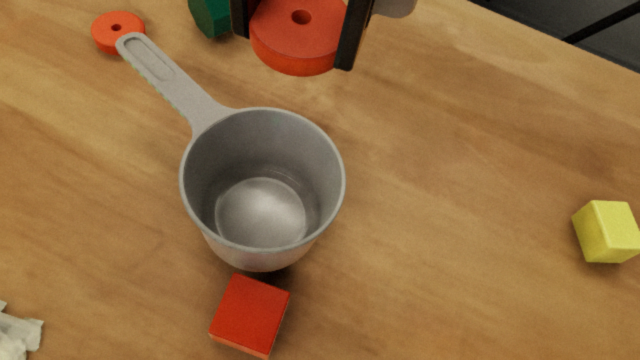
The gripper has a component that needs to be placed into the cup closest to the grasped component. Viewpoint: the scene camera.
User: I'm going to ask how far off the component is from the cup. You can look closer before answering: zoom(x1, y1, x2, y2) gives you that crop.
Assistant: zoom(140, 0, 500, 360)
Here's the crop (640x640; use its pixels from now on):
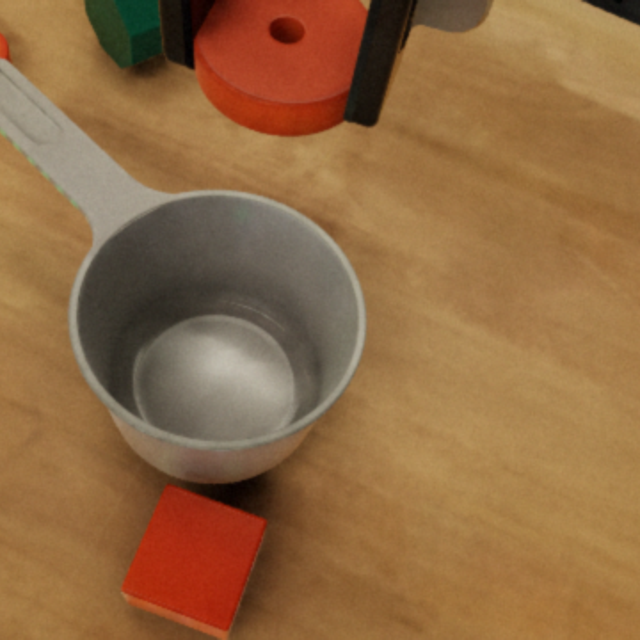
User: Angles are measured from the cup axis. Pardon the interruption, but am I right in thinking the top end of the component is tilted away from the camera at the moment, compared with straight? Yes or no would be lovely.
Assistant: No
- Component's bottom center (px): (283, 68)
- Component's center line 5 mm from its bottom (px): (285, 50)
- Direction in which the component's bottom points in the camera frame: [-0.11, 0.42, 0.90]
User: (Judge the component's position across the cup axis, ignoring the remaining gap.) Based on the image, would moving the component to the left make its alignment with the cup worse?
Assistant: No
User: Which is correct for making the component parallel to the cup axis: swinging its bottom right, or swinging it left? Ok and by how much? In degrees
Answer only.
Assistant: Left, 2°
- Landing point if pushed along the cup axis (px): (255, 266)
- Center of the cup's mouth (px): (222, 307)
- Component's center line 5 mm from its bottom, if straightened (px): (286, 50)
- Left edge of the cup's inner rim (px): (79, 291)
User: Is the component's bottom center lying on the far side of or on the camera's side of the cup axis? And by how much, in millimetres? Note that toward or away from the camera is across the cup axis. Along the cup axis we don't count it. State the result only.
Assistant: Far side, 15 mm
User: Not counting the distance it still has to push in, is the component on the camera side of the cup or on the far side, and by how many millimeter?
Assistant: On the far side, 15 mm.
